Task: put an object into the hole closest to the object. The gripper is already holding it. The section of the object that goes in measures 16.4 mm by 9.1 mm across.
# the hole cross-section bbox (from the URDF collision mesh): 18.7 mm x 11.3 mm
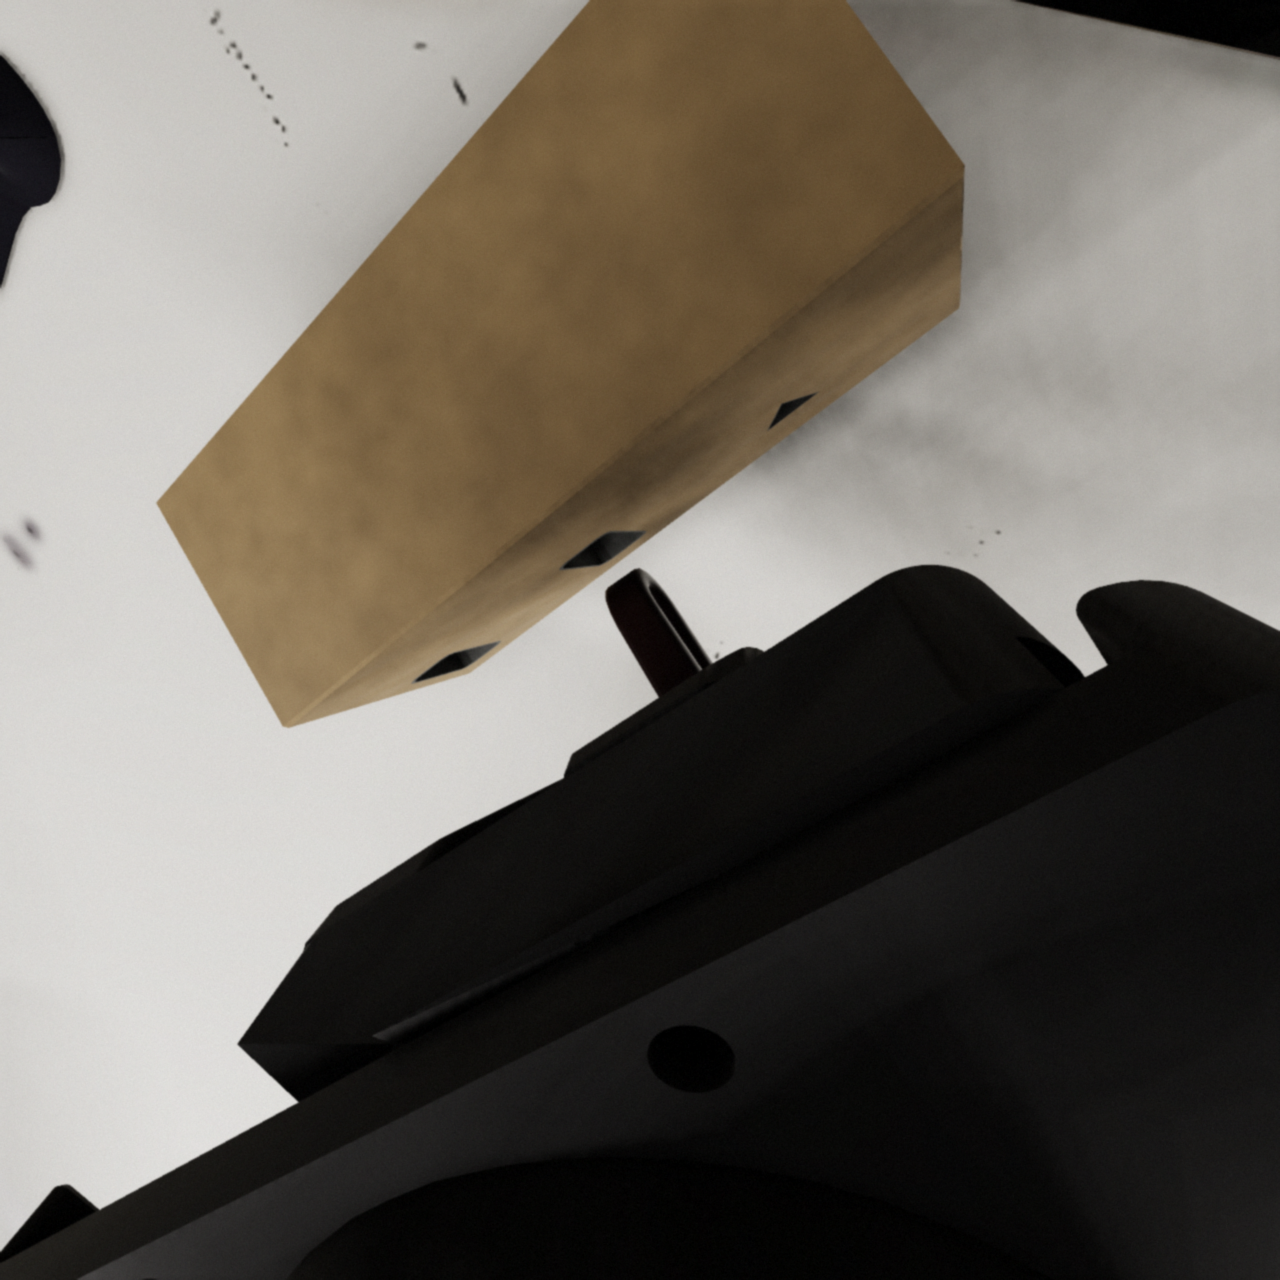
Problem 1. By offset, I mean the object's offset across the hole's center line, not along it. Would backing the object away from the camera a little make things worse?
No
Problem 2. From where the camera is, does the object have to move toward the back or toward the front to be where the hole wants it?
back
